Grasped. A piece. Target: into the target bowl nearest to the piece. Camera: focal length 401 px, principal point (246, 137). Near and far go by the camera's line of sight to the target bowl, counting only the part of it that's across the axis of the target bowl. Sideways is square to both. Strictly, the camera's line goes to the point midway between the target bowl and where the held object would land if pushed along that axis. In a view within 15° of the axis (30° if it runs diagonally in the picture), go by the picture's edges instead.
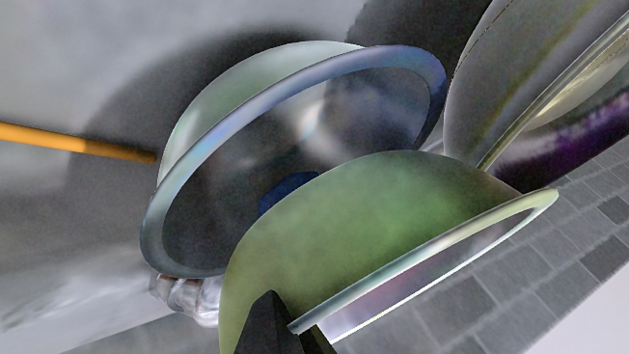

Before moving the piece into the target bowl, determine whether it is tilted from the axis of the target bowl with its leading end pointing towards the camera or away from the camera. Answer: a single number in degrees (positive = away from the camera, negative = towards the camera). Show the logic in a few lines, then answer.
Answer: If it were straight, the piece would be seen about 72° from end-on
It's seen about 73° from end-on
Its tail end leans 73 - 72 = 1° away from the camera, so its leading end points towards the camera
So: -1
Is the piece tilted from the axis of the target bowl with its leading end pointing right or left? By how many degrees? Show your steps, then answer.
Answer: Leading end at (323, 213)
50 mm back along its center line: (381, 305)
If it were straight, that would be at (383, 303)
The difference has a component of 3.4 px left
At about 2.2 px/mm, that's 3.4 / 2.2 = 1.5 mm
Its tail end leans asin(1.5 / 50) = 2° that way, so its leading end points right
So: Right, 2°
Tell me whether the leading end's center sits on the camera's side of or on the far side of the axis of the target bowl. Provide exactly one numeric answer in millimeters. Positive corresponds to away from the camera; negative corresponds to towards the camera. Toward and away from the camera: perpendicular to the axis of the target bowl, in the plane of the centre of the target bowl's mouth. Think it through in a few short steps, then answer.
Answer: Leading end at (323, 213), target bowl at (305, 187)
Gap along the axis ≈ 12.2 mm
Pushed straight in, it lands at (310, 194)
Its miss has a component of 8.9 px away from the camera
Scale that way ≈ 0.72 px/mm
Offset = 8.9 / 0.72 = 12.4 mm
So: 12.4
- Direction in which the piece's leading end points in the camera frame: [-0.43, -0.74, 0.52]
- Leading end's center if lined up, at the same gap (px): (318, 206)
